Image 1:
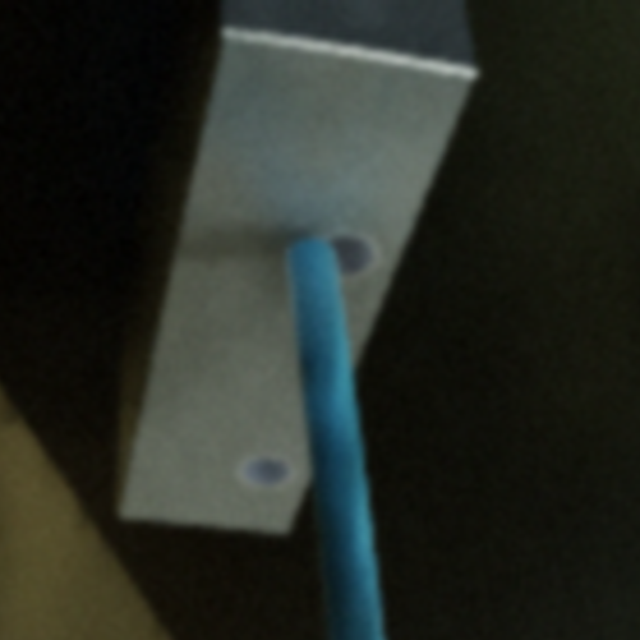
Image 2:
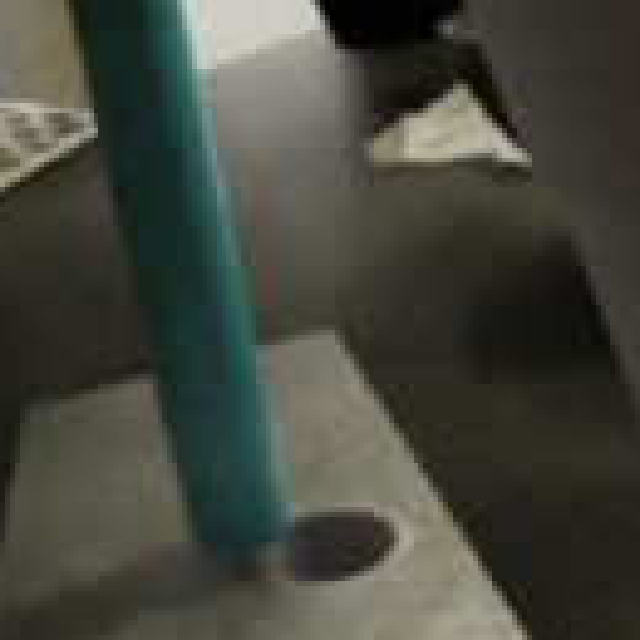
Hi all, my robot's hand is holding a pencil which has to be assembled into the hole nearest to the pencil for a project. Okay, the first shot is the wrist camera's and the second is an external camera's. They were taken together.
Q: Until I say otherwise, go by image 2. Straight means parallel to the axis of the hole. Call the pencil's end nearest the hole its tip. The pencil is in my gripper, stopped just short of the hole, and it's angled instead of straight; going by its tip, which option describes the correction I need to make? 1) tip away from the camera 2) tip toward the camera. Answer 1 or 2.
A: 2

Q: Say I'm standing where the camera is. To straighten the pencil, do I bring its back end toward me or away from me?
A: Away

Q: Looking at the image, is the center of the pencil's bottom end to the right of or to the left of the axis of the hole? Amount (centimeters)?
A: 0.54 cm left

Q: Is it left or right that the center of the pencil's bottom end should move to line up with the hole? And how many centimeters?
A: 0.54 cm right

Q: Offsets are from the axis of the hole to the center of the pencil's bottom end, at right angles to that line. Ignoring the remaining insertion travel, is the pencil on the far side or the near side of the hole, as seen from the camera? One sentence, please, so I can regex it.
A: It is on the far side.

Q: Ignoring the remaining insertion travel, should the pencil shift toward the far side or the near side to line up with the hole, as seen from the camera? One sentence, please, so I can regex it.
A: It should shift toward the near side.

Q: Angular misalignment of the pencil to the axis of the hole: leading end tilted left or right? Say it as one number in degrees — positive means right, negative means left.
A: -5

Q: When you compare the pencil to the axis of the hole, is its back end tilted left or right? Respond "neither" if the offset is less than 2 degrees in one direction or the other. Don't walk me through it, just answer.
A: Right

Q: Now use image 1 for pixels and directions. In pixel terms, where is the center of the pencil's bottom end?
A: x=310, y=249

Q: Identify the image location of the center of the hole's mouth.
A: x=344, y=256

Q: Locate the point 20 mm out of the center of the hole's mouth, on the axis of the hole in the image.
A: x=350, y=359

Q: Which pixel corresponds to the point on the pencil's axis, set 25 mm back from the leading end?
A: x=328, y=391

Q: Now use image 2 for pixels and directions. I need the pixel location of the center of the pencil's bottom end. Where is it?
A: x=240, y=532

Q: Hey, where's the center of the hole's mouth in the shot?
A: x=329, y=544

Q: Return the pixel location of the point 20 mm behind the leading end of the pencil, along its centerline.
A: x=178, y=251

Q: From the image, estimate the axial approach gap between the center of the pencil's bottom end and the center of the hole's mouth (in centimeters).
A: 0.13

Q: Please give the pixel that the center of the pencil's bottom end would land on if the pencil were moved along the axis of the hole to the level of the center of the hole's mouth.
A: x=245, y=550

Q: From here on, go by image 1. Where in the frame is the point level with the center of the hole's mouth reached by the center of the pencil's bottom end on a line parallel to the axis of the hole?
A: x=309, y=243
